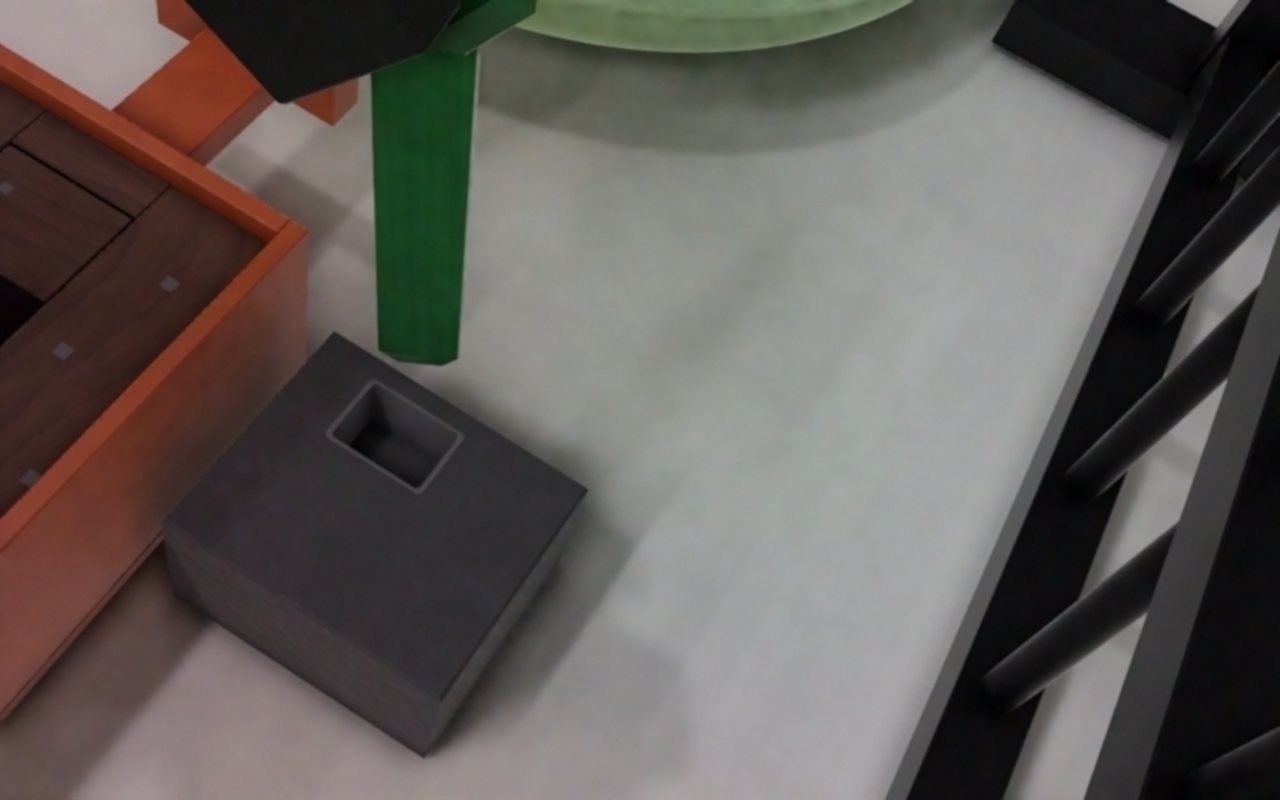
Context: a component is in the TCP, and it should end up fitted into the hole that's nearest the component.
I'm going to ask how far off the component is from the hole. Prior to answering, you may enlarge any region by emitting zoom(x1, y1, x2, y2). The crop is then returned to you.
zoom(180, 180, 660, 660)
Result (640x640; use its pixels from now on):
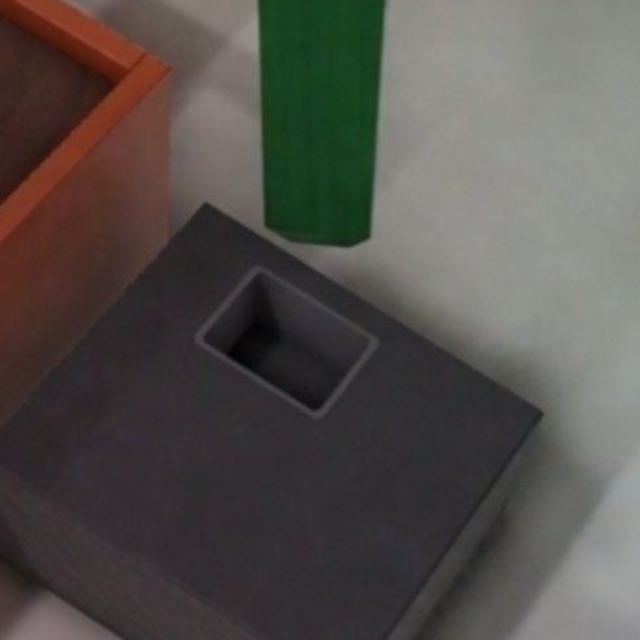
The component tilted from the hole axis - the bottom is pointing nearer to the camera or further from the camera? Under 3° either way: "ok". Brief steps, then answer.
Bottom at (321, 237)
30 mm back along its center line: (325, 36)
If it were straight, that would be at (351, 45)
The difference has a component of 5.2 px further from the camera
At about 9.62 px/mm, that's 5.2 / 9.62 = 0.5 mm
Its top leans asin(0.5 / 30) = 1° that way, so its bottom points nearer to the camera
So: ok
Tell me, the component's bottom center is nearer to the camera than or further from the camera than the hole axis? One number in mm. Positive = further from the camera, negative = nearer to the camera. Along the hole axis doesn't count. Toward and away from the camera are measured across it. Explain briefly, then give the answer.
Bottom at (321, 237), hole at (287, 340)
Gap along the axis ≈ 22.8 mm
Pushed straight in, it lands at (303, 350)
Its miss has a component of 8.1 px nearer to the camera
Scale that way ≈ 8.27 px/mm
Offset = 8.1 / 8.27 = 1.0 mm
So: -1.0
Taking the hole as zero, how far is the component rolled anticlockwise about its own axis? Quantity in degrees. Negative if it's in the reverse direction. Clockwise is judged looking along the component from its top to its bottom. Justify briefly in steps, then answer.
Across its bottom, its midline runs from (283, 233) to (359, 241)
Matched to the hole, that would run from (289, 219) to (352, 255)
So it's rolled about 28° anticlockwise
So: 28
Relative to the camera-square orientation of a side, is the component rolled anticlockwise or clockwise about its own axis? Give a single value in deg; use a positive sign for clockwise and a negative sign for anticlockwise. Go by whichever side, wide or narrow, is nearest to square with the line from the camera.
6
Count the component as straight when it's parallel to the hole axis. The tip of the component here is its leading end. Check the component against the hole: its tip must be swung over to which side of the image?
Left
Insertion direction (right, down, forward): [-0.21, 0.50, 0.84]
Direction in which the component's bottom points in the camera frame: [-0.14, 0.53, 0.84]
